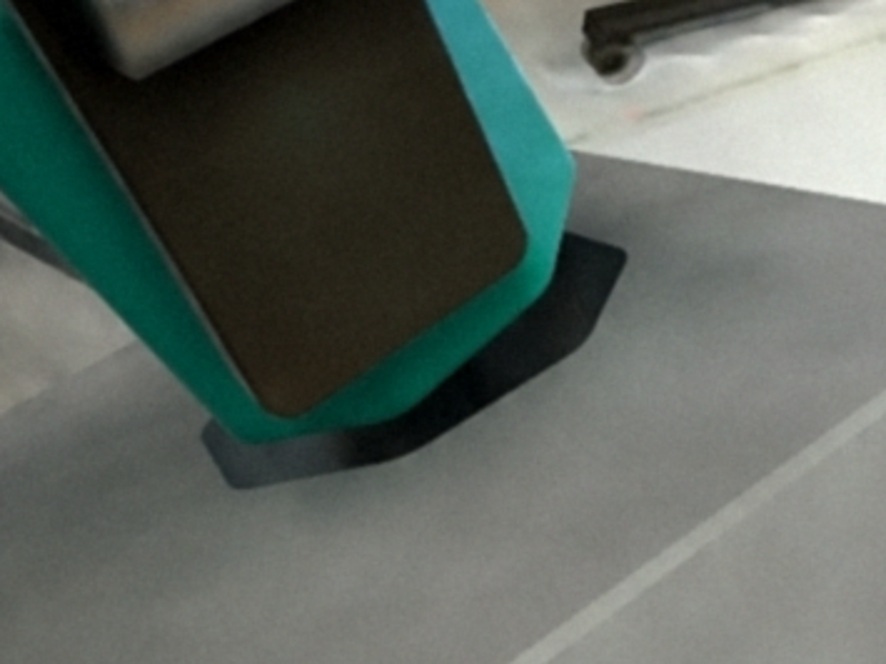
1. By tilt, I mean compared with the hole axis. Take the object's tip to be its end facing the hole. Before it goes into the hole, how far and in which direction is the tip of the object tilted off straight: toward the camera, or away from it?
14.9° away from the camera
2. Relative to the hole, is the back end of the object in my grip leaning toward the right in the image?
No
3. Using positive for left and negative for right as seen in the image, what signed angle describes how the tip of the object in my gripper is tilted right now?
-9.3°
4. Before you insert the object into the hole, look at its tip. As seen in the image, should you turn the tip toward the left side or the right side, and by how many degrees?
The left side, 9.3 degrees
